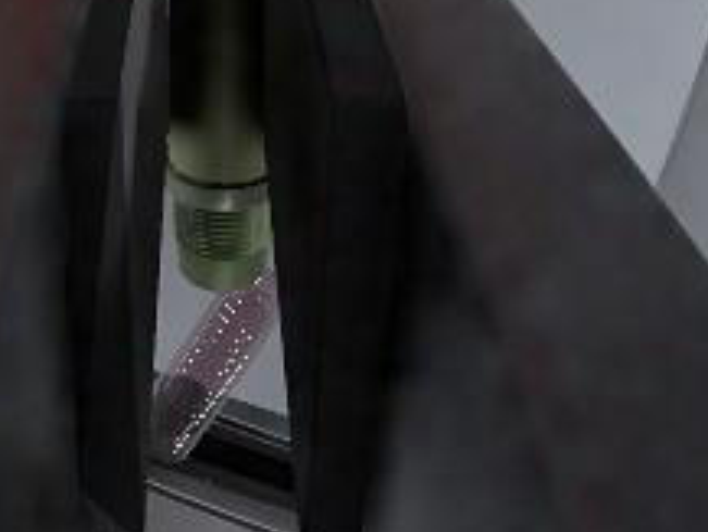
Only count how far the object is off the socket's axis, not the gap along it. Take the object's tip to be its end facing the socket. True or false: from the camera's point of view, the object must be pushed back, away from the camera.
False
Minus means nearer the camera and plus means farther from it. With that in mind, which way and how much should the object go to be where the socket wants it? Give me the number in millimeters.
-4.8 mm
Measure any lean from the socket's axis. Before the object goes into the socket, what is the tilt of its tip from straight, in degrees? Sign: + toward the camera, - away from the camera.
+4°
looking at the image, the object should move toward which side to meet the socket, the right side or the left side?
the left side
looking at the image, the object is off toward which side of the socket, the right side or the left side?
the right side
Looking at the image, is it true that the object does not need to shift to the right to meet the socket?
Yes
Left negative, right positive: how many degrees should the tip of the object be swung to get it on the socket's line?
-24°
